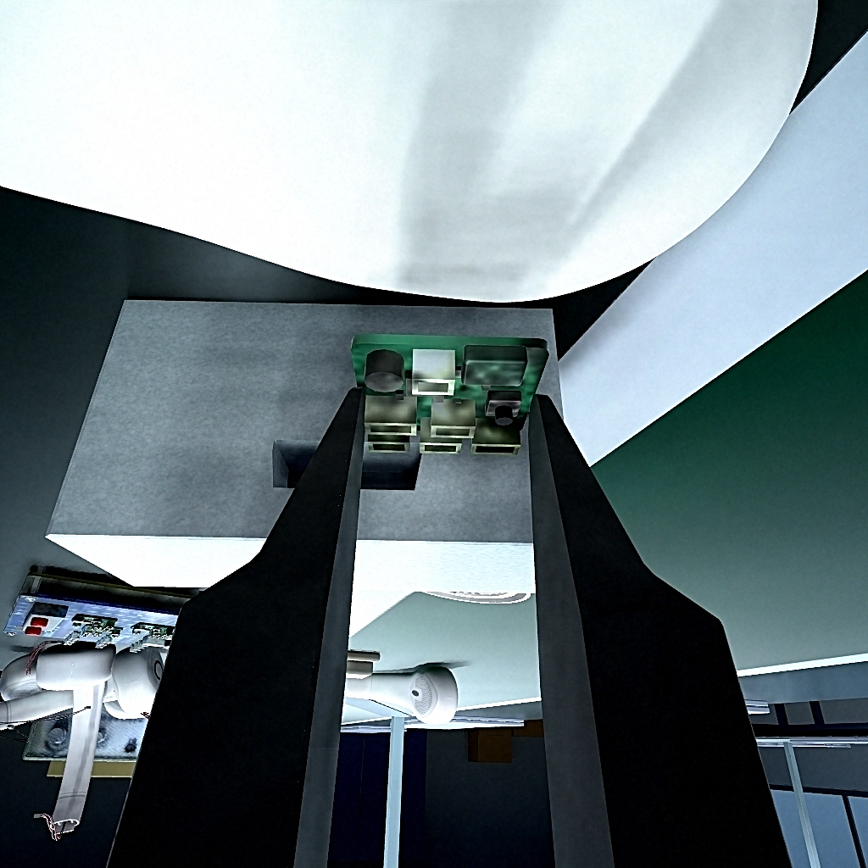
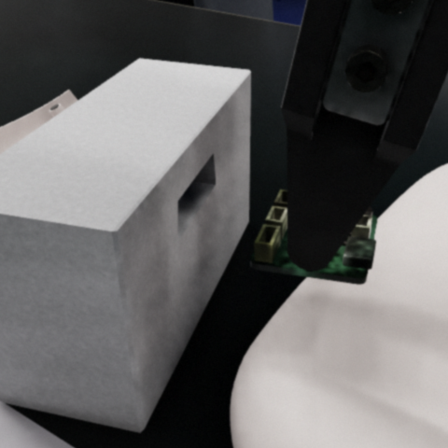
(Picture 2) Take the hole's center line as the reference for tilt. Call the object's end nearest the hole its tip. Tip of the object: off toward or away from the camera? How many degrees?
Away, 2°

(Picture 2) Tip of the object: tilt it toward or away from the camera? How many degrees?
Toward, 2°

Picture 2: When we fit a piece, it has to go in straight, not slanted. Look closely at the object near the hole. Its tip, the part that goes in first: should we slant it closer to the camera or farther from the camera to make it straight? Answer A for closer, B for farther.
A

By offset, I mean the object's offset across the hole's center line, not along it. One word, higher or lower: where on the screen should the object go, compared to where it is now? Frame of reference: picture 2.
higher

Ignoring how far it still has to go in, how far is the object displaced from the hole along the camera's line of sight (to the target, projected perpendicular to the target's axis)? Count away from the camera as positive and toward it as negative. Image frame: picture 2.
-17.8 mm

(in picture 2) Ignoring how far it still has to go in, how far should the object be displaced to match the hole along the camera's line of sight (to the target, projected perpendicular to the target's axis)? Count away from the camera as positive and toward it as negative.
+17.8 mm

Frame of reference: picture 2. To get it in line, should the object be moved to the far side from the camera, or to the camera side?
To the far side from the camera, 17.8 mm.
